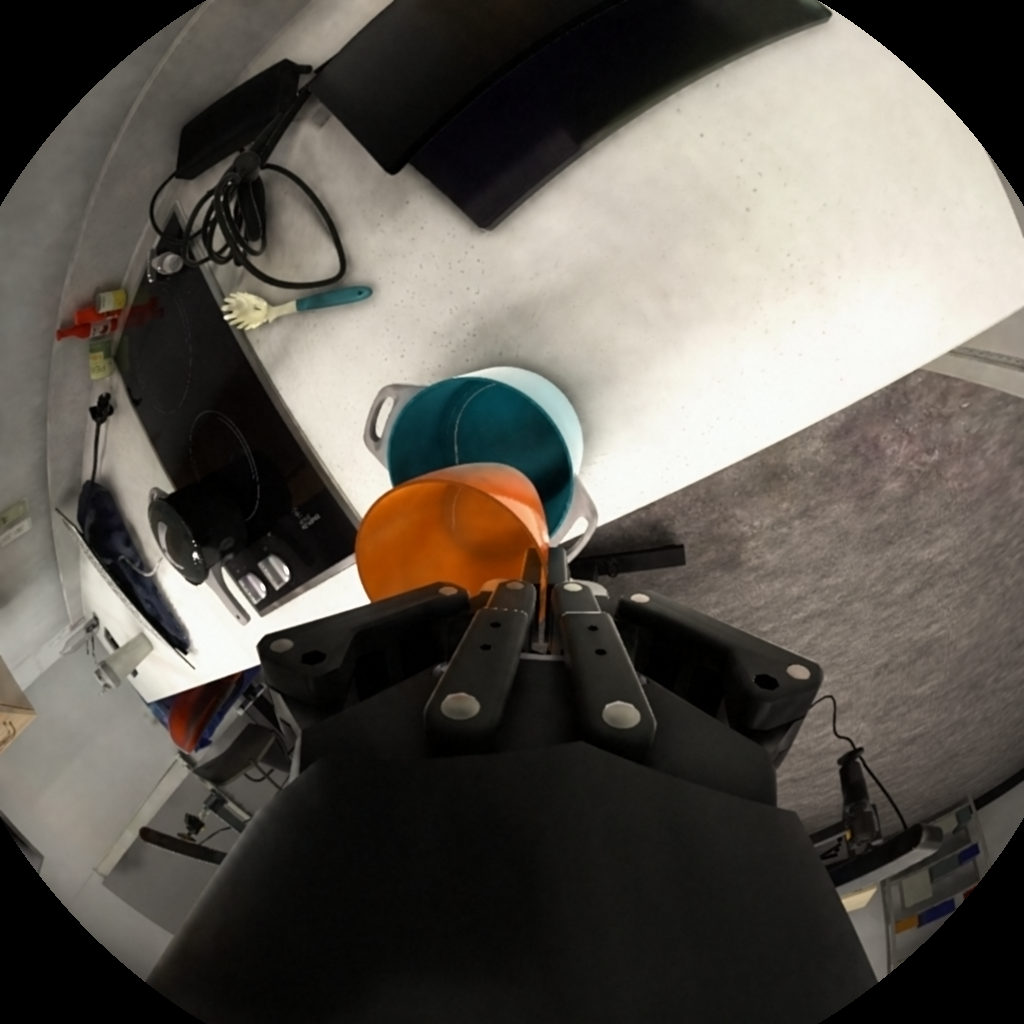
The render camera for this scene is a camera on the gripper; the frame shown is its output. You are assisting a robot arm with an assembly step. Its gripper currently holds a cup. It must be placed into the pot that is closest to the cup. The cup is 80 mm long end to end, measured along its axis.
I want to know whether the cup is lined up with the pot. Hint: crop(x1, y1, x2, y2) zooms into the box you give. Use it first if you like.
crop(330, 270, 770, 710)
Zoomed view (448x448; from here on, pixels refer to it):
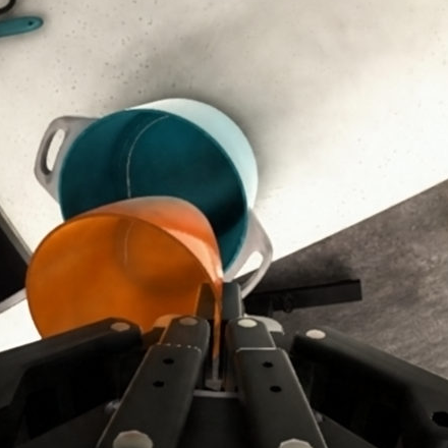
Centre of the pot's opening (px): (145, 210)
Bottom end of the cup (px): (168, 240)
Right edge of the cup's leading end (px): (214, 245)
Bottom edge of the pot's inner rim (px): (149, 294)
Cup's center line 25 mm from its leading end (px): (156, 258)
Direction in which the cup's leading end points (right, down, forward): [0.21, -0.35, 0.91]
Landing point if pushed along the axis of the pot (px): (174, 232)
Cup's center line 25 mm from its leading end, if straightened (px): (153, 262)
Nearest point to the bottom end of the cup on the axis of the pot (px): (138, 217)

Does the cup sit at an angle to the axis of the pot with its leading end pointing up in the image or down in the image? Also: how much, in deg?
5 deg down

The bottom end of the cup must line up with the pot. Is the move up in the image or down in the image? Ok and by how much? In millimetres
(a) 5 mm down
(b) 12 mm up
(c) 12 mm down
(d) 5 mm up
b

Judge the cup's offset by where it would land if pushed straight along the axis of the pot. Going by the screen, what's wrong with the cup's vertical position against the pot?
It's low

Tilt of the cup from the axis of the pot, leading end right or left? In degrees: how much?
3 deg left

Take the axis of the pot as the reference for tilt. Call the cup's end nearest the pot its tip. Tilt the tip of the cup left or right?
Right
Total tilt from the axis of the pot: 6 deg
